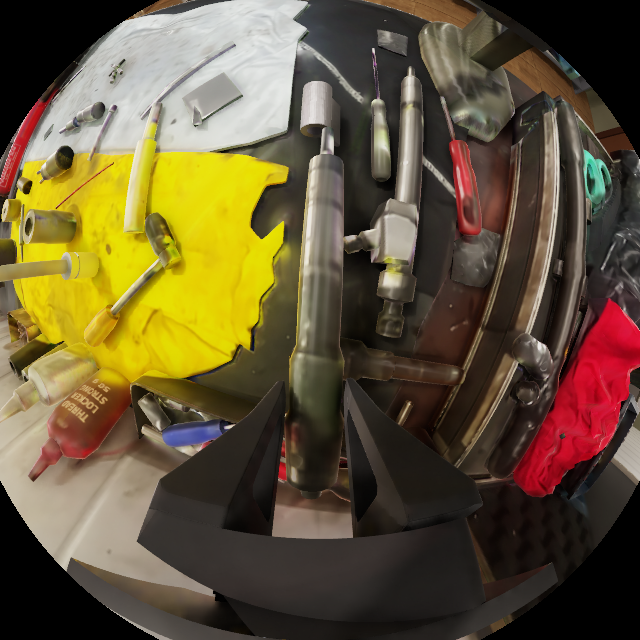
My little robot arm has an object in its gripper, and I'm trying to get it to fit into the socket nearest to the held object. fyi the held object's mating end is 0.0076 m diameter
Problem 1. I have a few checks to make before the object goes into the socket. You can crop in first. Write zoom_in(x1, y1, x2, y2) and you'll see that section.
zoom_in(290, 70, 390, 170)
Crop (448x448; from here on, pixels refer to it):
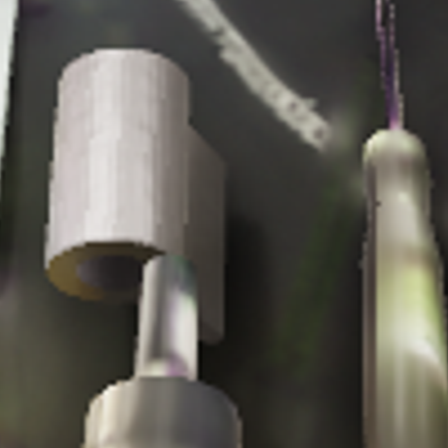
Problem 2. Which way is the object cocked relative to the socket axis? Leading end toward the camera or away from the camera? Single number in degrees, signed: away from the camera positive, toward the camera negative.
+15
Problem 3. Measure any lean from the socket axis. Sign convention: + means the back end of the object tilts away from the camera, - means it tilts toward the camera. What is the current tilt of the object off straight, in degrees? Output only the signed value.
-15
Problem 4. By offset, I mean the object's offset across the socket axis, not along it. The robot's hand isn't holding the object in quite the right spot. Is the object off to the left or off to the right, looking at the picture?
It's off to the right.
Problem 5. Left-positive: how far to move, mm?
8 mm
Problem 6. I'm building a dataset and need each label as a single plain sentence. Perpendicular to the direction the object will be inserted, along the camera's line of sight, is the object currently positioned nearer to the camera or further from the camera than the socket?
It is positioned nearer to the camera.
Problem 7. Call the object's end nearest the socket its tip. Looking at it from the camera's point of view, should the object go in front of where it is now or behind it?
behind
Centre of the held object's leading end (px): [170, 269]
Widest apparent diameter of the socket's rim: 76 px
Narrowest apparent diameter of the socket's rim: 35 px
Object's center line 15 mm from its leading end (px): [167, 344]
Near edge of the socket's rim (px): [114, 254]
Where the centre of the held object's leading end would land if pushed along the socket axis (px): [170, 260]
